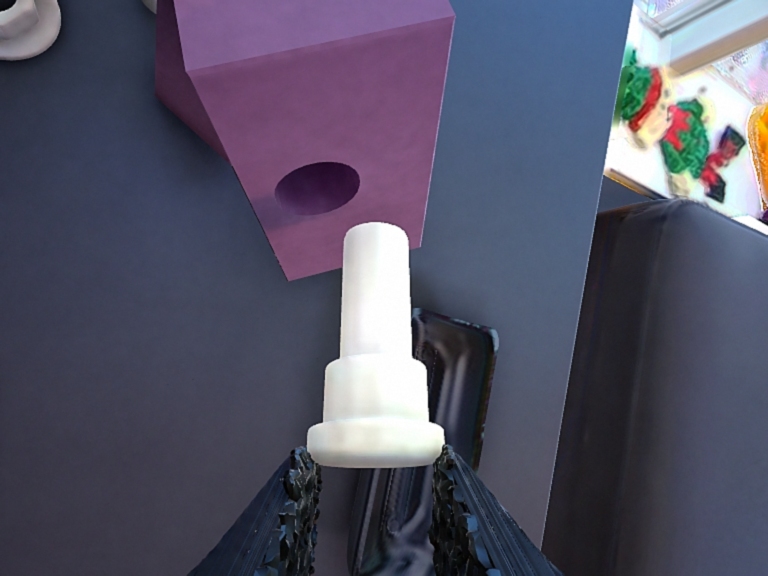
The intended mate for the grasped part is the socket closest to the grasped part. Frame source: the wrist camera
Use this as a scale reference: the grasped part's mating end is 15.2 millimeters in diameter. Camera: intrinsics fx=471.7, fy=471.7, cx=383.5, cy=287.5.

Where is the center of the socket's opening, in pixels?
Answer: [318, 190]
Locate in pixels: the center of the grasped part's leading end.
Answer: [375, 237]
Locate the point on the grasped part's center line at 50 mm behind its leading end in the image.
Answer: [375, 459]
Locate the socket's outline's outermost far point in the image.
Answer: [326, 212]
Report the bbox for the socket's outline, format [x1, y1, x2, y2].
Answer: [274, 161, 360, 215]
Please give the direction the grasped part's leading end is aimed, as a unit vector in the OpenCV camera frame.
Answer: [-0.01, -0.90, 0.43]
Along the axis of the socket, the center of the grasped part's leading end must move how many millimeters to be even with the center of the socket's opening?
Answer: 14.9 mm
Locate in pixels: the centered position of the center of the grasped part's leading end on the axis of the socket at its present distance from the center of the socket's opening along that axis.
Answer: [332, 243]
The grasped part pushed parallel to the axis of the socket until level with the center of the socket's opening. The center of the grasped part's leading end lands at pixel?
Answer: [359, 186]
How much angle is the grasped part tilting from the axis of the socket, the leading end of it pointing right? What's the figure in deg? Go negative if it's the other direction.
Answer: +15
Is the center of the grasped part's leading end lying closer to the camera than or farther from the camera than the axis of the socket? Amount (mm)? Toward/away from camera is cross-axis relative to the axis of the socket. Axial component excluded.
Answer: farther, 3.4 mm
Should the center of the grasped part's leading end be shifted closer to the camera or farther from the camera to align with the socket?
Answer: closer
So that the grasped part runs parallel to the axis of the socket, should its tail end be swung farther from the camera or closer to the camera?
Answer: farther
